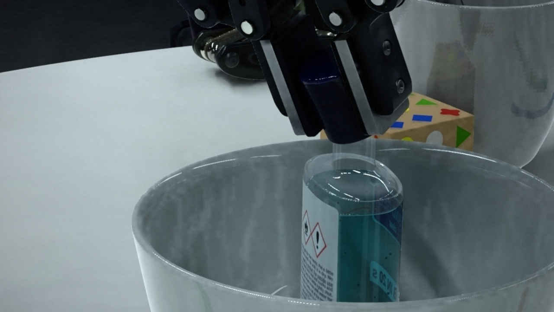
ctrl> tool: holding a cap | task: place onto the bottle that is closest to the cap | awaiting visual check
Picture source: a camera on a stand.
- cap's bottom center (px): (359, 124)
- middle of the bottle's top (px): (353, 164)
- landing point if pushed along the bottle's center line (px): (358, 163)
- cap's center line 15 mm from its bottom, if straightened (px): (360, 82)
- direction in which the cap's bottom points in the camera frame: [0.39, 0.80, 0.46]
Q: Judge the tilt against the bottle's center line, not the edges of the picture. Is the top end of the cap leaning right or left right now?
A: Left
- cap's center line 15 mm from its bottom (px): (343, 88)
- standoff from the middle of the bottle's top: 14.4 mm
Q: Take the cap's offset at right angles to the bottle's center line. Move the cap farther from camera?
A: No
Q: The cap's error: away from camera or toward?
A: Away from the camera.
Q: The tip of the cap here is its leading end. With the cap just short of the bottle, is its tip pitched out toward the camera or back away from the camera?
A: Back away from the camera
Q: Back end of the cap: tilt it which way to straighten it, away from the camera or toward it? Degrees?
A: Away from the camera, 12°
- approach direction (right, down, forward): [-0.01, 0.94, 0.34]
